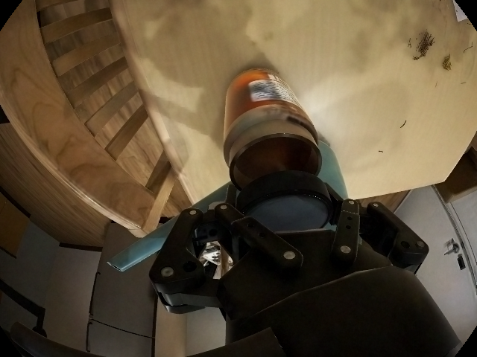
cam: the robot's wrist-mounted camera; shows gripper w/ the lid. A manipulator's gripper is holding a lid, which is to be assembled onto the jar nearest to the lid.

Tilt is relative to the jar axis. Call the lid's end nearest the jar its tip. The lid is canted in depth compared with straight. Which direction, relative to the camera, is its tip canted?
Away from the camera
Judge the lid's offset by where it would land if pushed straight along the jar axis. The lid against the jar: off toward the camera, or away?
away
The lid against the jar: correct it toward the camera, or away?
toward the camera
